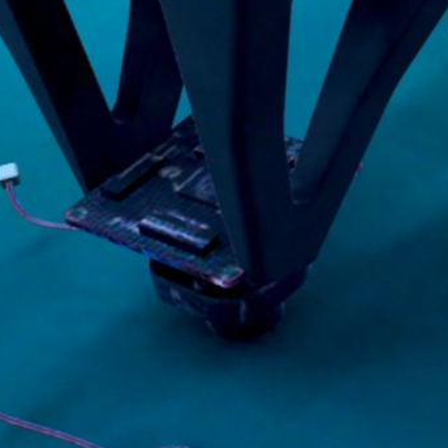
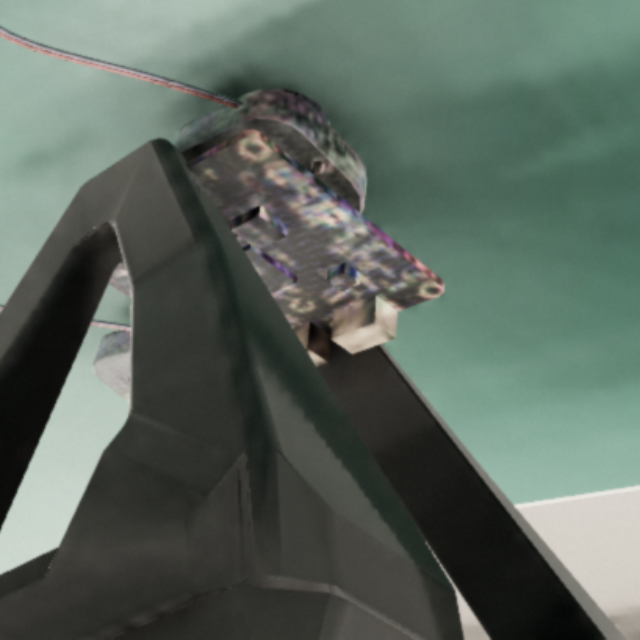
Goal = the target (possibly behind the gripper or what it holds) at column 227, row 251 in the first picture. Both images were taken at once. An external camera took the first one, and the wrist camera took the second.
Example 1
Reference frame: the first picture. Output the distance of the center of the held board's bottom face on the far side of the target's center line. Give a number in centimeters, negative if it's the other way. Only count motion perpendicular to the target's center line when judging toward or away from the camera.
-0.03

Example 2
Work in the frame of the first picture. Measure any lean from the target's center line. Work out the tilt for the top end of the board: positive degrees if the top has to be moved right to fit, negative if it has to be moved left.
-2.0°

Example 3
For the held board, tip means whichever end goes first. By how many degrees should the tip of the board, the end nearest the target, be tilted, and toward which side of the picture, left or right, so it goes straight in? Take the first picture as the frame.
2.0° to the right

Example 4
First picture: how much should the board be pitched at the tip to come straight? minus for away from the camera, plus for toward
+1.6°

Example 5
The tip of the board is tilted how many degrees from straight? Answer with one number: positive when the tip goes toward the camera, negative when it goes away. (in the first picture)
-1.6°
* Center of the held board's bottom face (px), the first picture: (214, 197)
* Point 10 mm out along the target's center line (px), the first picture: (217, 205)
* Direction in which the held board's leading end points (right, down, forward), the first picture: [0.12, 0.82, 0.56]
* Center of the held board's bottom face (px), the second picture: (249, 258)
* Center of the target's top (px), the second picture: (264, 189)
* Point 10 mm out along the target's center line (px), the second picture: (253, 244)
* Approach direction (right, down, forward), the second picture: [0.13, -0.74, 0.66]
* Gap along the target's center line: 1.21 cm
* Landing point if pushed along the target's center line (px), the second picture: (263, 191)
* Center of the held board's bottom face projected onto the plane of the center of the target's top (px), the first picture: (226, 252)

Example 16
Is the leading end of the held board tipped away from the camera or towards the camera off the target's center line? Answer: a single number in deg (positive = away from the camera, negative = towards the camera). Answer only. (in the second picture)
-1.3
